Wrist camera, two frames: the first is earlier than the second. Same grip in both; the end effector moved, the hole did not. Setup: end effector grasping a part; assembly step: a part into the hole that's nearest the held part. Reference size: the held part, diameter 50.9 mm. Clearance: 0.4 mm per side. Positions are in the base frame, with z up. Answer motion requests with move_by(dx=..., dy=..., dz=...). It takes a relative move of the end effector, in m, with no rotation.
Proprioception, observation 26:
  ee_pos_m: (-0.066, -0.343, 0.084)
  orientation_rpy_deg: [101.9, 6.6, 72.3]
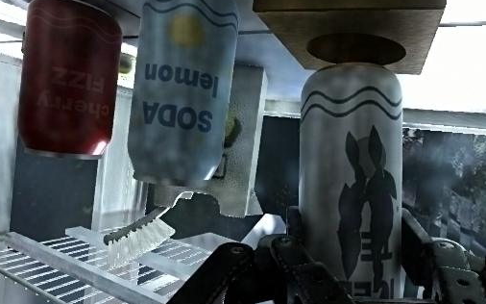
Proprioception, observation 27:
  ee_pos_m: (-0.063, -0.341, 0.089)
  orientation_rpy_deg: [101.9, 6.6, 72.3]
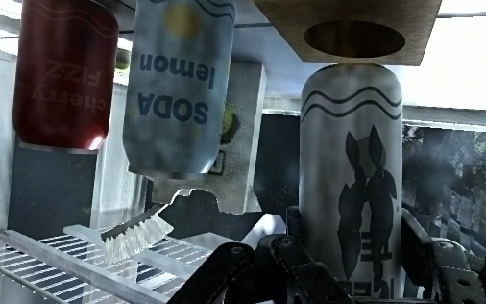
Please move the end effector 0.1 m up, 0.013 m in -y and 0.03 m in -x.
move_by(dx=-0.030, dy=-0.013, dz=0.100)
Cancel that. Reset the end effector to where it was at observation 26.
move_by(dx=-0.003, dy=-0.002, dz=-0.005)
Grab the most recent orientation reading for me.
[101.9, 6.6, 72.3]
